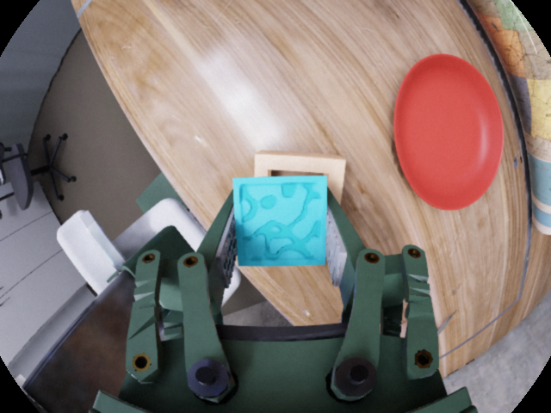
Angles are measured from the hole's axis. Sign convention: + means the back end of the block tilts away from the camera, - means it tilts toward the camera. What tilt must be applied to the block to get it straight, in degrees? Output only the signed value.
+12
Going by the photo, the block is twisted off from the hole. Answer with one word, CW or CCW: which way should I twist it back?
CW
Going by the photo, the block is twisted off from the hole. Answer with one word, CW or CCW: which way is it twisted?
CCW
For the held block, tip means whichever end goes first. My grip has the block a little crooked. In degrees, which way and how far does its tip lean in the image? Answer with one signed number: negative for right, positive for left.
3°
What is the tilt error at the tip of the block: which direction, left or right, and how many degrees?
Left, 3°
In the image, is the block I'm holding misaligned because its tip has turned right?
No
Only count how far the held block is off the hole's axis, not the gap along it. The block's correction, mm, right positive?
12.2 mm
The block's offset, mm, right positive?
-12.2 mm
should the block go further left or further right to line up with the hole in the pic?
further right
